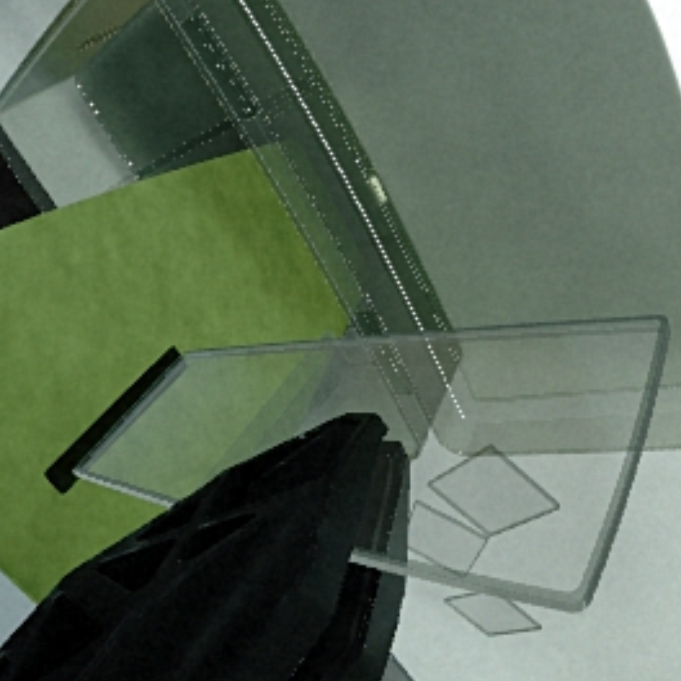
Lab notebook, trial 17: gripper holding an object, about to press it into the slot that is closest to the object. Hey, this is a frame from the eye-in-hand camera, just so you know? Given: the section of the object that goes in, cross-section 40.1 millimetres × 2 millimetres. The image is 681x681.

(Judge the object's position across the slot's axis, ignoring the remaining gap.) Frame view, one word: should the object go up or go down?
down
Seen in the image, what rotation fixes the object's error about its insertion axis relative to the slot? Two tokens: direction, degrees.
clockwise 2
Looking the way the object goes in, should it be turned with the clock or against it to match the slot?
With it
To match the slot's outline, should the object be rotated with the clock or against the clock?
with
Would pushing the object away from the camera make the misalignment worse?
Yes
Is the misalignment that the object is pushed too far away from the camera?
Yes
